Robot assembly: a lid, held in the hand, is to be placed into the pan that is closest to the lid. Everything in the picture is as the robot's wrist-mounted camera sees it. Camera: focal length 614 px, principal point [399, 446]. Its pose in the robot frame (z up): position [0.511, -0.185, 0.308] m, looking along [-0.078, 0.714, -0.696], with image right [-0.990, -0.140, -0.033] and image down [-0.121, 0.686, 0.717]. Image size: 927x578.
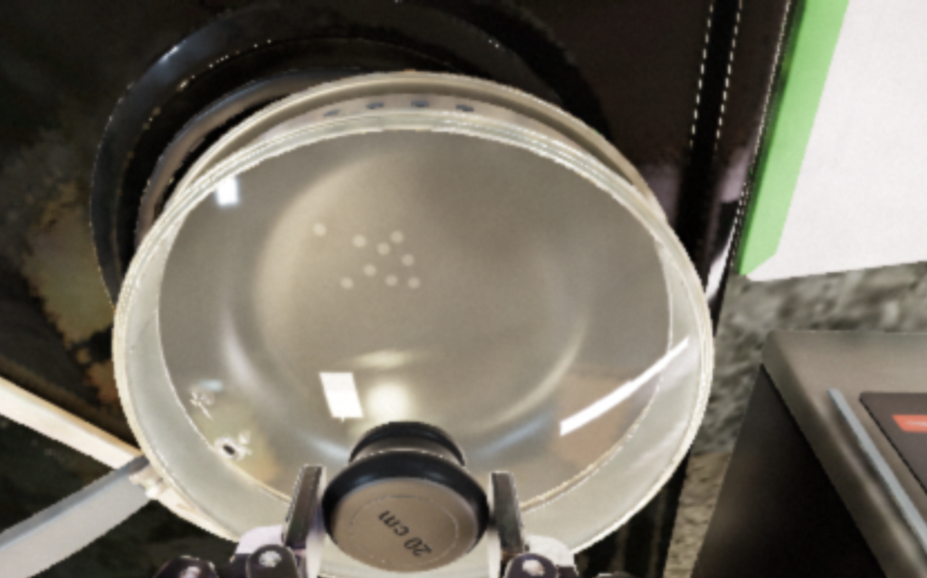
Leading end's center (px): [410, 373]
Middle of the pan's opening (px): [410, 366]
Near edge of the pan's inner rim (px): [419, 83]
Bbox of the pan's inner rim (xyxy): [149, 85, 676, 520]
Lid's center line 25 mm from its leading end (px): [408, 414]
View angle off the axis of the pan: 38.5 degrees
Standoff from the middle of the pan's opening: 8.6 mm
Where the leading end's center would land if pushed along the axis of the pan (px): [410, 360]
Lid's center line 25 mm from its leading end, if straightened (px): [408, 416]
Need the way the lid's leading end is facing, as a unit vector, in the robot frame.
[-0.01, 0.05, -1.00]
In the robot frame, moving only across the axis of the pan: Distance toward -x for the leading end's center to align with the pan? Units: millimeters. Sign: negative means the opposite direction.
0.3
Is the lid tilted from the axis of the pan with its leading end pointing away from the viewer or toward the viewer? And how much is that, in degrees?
3.1 degrees away
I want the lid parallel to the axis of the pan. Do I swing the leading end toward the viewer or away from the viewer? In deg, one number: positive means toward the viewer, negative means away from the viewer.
3.1
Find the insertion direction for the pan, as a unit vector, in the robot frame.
[0.00, 0.00, -1.00]
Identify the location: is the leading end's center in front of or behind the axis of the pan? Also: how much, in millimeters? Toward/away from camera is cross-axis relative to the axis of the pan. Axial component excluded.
3.5 mm in front
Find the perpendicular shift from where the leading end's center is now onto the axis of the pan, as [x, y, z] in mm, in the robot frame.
[-0.3, 3.5, 0.0]
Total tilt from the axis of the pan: 3.1 degrees
